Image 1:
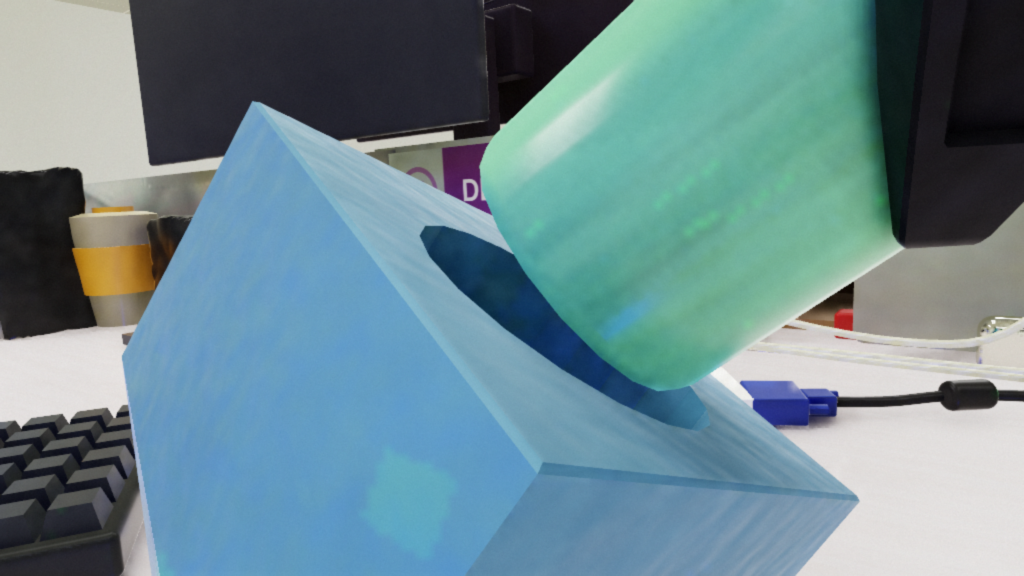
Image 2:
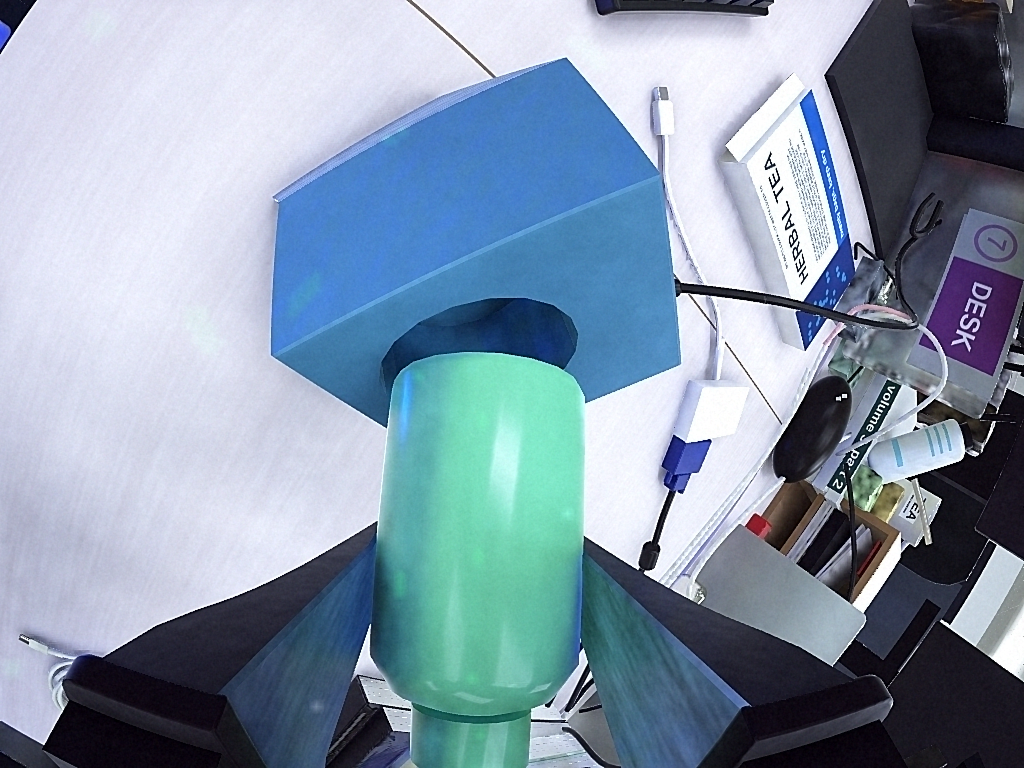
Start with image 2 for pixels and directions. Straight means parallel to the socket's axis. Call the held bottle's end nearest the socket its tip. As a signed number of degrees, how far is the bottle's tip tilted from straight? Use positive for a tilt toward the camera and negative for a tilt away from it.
+8°
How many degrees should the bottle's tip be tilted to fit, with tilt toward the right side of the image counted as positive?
-18°
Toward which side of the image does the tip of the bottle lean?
Right
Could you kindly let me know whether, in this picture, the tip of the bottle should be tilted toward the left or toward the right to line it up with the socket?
The tip should be tilted toward the left.
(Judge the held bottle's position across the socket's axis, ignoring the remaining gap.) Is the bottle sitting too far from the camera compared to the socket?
No
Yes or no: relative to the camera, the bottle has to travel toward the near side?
No
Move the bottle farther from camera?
Yes
